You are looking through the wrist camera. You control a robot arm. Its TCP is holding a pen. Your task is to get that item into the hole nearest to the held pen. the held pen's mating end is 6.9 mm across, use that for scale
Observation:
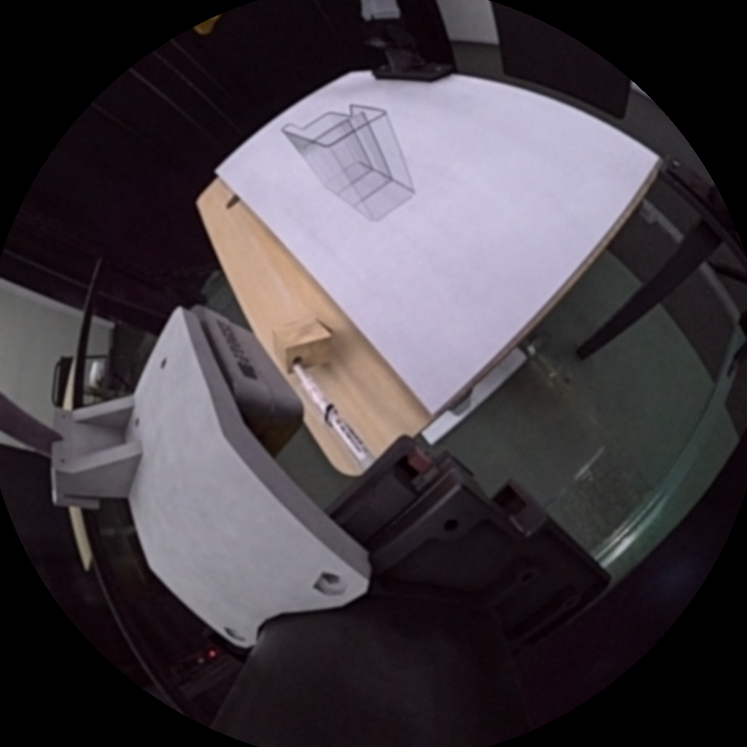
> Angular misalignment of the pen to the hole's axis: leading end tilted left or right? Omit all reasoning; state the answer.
Left
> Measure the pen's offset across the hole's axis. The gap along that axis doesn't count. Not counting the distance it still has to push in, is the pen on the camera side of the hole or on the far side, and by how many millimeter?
On the far side, 2 mm.
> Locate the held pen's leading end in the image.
[295, 365]
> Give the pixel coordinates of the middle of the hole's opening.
[297, 360]
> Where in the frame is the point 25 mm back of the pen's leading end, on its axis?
[309, 385]
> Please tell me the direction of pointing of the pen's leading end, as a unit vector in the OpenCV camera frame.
[-0.59, -0.58, 0.57]
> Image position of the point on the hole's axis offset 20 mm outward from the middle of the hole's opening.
[308, 376]
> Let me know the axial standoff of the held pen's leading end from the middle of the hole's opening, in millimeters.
1 mm
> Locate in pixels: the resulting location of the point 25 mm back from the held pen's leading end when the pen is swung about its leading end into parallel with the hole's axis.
[308, 385]
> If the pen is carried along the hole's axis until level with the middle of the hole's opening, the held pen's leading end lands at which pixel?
[295, 365]
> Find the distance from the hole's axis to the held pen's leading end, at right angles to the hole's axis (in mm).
4 mm
